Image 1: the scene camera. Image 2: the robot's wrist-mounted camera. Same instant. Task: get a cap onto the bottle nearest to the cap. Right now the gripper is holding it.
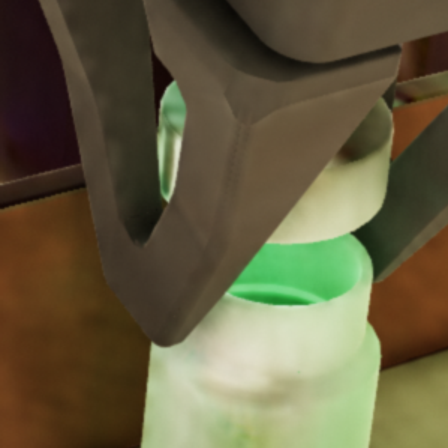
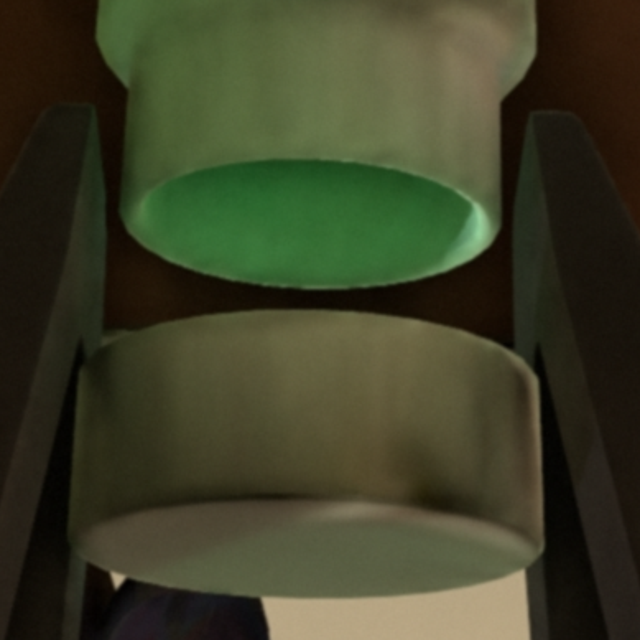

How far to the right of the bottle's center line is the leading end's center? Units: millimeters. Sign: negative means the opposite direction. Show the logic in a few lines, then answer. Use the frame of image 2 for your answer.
Leading end at (308, 380), bottle at (310, 227)
Gap along the axis ≈ 9.3 mm
Pushed straight on, it lands at (312, 243)
Its miss has a component of 3.2 px to the right
Scale that way ≈ 15.22 px/mm
Offset = 3.2 / 15.22 = 0.2 mm
=> 0.2
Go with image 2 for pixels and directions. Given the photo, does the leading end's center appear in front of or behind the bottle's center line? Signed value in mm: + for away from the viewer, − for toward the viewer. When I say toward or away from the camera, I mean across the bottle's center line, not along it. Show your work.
Image 2: leading end at (308, 380), bottle at (310, 227)
Image 1: leading end at (270, 184), bottle at (277, 257)
Let g be the gap along the axis, d the offset away from image 2's camera, and s the offset to the right in image 2
s ≈ 0.2 mm
In image 2 it looks 9.7 mm out along the axis: 0.93 g + 0.36 d = 9.7
In image 1 it looks -2.0 mm across the axis (right is positive): -0.62 d - 0.79 s = -2.0
Solving: g = 9.3 mm, d = 3.0 mm
=> 3.0
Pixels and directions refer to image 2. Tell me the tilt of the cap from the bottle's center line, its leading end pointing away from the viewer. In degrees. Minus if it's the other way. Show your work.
If it were straight, the cap would be seen about 73° from end-on
It's seen about 73° from end-on
Its tail end leans 73 - 73 = 0°
=> 0
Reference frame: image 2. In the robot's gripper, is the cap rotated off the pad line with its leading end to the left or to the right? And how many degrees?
0°
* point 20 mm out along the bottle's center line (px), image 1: (293, 122)
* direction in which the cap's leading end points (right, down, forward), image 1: [-0.13, 0.86, 0.49]
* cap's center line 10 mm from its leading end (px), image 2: (305, 538)
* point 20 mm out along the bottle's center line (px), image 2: (300, 538)
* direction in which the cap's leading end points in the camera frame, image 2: [0.02, -0.89, 0.46]
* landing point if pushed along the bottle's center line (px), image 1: (263, 246)
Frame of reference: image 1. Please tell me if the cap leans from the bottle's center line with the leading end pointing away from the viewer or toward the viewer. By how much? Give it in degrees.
0°
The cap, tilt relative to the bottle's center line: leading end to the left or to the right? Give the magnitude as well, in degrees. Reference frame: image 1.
1° right
